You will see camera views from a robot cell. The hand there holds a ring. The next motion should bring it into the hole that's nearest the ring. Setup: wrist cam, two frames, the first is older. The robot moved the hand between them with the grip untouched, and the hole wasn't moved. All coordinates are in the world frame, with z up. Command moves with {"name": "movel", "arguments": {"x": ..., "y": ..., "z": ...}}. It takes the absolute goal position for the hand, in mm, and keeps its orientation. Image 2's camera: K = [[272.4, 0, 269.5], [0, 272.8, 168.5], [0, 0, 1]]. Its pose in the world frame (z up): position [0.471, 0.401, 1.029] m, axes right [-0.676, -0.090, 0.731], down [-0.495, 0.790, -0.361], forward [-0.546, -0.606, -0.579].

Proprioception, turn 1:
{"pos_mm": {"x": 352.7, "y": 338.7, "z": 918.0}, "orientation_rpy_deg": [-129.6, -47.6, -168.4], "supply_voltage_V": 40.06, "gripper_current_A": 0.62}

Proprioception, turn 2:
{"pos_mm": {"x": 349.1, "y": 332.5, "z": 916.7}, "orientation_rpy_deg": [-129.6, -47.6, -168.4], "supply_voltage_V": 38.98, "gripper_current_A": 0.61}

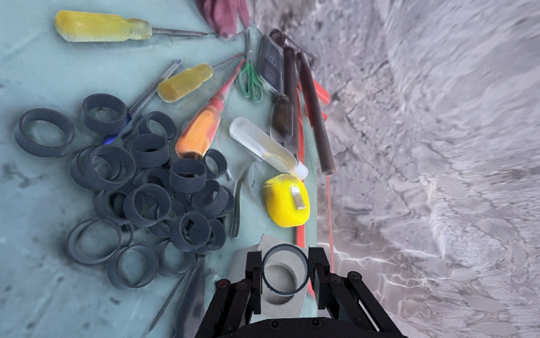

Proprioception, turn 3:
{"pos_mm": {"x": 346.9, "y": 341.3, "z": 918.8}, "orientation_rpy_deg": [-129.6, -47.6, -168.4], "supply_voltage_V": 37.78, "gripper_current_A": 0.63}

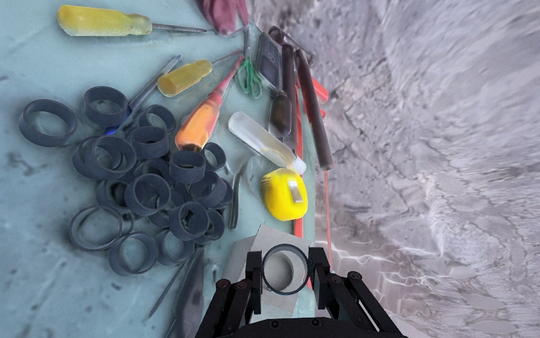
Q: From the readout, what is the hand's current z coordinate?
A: 918.8 mm
